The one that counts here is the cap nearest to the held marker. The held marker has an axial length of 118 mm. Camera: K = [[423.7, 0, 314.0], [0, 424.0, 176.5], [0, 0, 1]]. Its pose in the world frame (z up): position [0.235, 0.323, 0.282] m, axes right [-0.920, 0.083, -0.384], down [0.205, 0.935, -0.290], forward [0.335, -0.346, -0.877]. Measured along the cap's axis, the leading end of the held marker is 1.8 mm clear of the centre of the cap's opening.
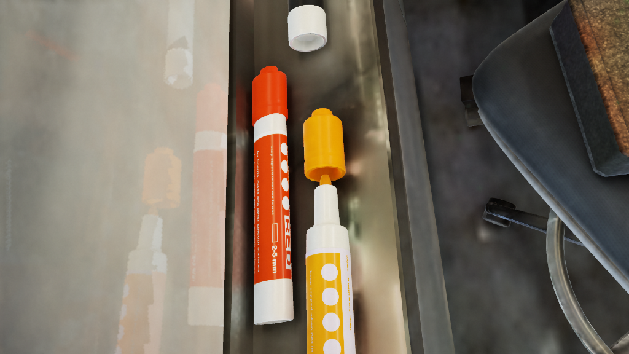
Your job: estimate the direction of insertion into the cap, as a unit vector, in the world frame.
[-0.03, -1.00, -0.06]

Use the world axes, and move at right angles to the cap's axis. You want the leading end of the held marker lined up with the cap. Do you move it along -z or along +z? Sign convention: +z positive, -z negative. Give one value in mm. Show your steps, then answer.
Move right ≈ 0.0 mm, along [-0.94, 0.04, -0.35]
Move to the far side ≈ 3.4 mm, along [0.35, 0.05, -0.94]
z: 0.0 × -0.35 + 3.4 × -0.94 = -3.2 mm
Answer: -3.2

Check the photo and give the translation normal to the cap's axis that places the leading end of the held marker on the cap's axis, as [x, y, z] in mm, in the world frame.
[1.2, 0.2, -3.2]

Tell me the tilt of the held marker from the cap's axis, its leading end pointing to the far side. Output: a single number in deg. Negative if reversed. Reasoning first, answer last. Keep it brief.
If it were straight, the held marker would be seen about 67° from end-on
It's seen about 64° from end-on
Its rear end leans 67 - 64 = 3° to the near side, so its leading end points to the far side
Answer: 3

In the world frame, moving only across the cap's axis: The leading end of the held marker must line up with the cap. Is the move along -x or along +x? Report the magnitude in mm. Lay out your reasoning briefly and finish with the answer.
Move right ≈ 0.0 mm, along [-0.94, 0.04, -0.35]
Move to the far side ≈ 3.4 mm, along [0.35, 0.05, -0.94]
x: 0.0 × -0.94 + 3.4 × 0.35 = 1.2 mm
Answer: 1.2 mm +x

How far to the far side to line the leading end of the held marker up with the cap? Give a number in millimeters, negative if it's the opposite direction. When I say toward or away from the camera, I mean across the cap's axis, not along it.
3.4

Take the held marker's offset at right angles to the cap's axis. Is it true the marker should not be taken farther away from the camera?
No

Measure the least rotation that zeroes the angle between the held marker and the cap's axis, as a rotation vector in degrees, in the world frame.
[-3, 0, -1]

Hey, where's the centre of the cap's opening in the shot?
(325, 174)

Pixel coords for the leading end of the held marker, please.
(325, 175)

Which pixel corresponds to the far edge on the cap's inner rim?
(325, 180)

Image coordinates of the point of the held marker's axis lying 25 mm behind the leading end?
(327, 231)

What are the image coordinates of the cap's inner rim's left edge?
(309, 175)

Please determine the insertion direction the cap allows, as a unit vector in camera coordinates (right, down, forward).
[-0.04, -0.92, 0.39]

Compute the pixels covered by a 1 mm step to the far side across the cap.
0.9

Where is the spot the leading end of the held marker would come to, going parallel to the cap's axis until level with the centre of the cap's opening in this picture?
(325, 171)

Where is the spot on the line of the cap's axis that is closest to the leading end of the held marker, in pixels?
(325, 178)
